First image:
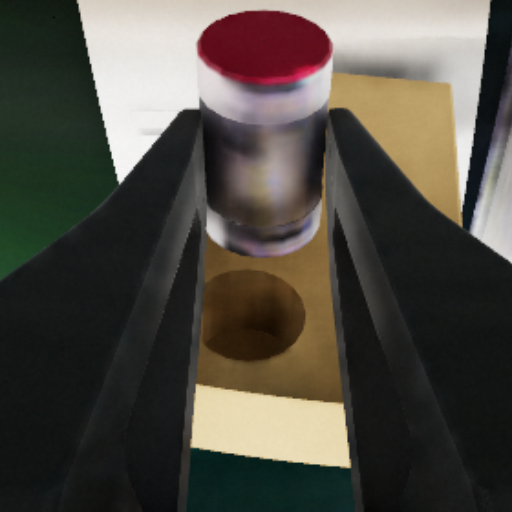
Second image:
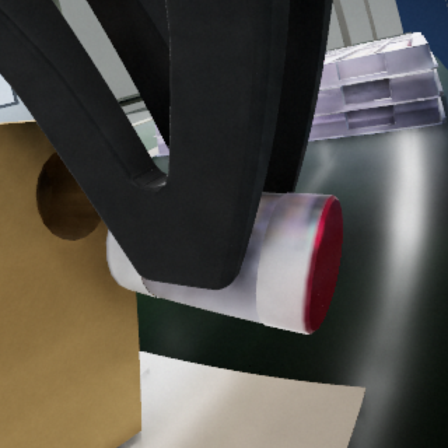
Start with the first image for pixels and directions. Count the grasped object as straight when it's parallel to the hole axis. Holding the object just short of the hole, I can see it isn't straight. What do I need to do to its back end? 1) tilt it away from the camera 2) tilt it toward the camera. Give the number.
2
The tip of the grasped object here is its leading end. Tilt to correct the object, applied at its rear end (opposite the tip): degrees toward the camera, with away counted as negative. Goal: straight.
5°
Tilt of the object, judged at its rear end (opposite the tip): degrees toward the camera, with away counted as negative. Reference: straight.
-5°
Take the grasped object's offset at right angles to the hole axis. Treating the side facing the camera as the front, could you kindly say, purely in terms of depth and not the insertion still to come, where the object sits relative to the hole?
Behind it
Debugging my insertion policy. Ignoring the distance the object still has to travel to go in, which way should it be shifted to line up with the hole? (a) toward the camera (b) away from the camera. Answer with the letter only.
a
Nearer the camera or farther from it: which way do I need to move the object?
Nearer the camera.
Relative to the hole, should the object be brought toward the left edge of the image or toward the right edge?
It should be brought toward the left edge.
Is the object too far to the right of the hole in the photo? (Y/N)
Y
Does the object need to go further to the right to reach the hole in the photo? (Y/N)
N
